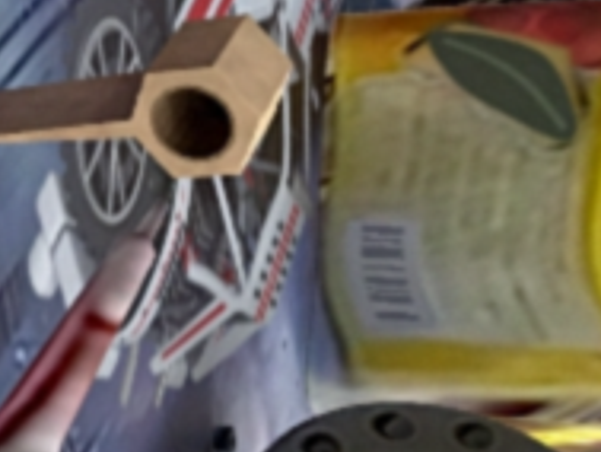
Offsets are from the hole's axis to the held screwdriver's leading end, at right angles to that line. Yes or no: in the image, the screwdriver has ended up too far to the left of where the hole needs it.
No
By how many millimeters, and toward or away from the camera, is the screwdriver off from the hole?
2 mm toward the camera.
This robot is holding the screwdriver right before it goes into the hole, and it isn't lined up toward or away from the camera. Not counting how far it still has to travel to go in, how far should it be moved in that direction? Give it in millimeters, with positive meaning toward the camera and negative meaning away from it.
-2 mm
